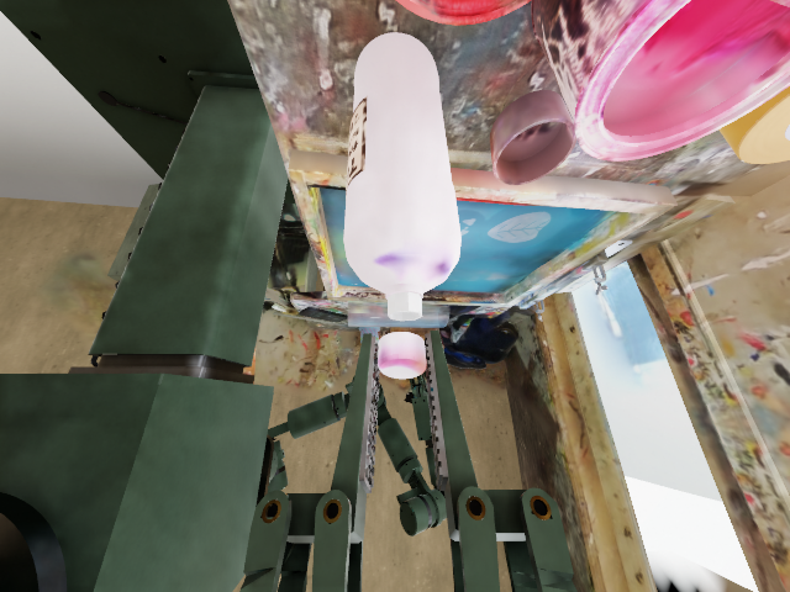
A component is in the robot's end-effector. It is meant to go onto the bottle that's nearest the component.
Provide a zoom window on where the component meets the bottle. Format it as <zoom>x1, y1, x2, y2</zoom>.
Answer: <zoom>340, 280, 470, 410</zoom>
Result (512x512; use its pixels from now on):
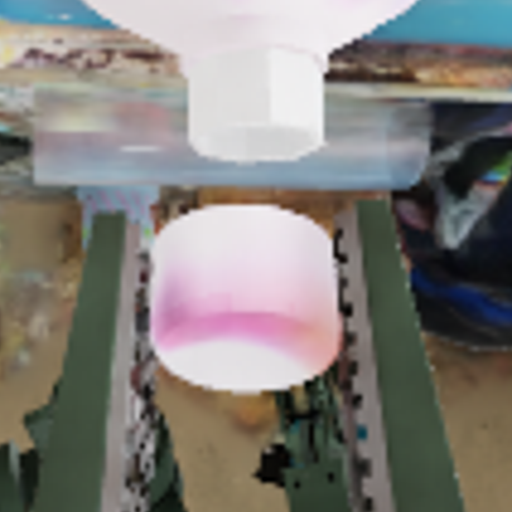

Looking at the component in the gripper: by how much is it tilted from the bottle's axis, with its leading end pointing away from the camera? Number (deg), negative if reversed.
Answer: +21

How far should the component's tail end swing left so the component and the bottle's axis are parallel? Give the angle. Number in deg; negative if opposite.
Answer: +1

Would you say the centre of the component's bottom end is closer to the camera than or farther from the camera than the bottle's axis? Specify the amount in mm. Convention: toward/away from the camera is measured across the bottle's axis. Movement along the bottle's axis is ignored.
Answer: Hard to tell from this view: probably between 14 mm closer and 2 mm closer. A closer look or another angle would help.

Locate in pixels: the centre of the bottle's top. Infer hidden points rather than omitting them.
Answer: x=256, y=142

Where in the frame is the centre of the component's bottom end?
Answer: x=243, y=255

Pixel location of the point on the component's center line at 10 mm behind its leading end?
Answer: x=245, y=316

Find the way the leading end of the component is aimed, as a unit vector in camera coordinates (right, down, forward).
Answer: [0.00, -0.73, 0.69]

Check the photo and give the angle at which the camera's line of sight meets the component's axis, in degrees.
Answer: 58

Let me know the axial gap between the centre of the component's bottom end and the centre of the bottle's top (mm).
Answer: 19

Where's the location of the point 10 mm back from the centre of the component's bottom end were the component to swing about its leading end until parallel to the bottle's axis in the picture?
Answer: x=244, y=324

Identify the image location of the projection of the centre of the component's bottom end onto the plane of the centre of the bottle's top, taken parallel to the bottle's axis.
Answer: x=241, y=133
